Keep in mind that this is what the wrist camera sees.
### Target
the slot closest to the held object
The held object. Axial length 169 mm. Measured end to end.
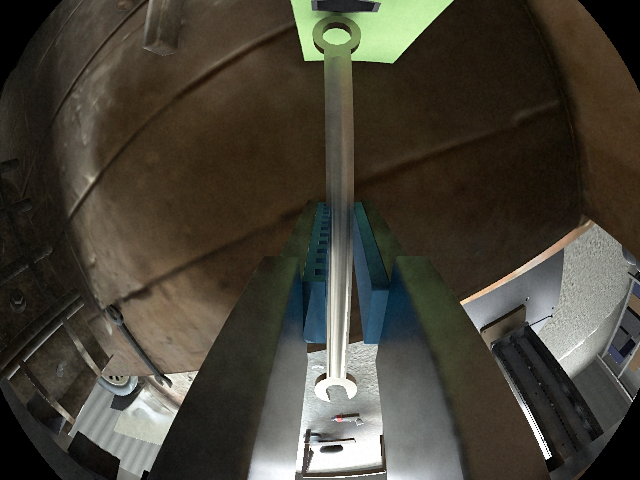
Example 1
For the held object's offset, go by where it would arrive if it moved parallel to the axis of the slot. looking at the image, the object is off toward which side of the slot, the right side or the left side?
the left side
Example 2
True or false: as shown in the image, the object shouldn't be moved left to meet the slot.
True
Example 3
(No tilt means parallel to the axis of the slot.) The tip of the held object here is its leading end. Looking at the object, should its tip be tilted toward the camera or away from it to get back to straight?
toward
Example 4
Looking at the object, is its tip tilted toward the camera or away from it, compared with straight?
away
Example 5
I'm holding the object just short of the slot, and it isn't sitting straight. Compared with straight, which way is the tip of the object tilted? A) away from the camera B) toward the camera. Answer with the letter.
A
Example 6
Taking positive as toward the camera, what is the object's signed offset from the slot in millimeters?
-6 mm
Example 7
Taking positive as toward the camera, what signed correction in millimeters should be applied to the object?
+6 mm
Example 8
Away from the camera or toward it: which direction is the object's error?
Away from the camera.
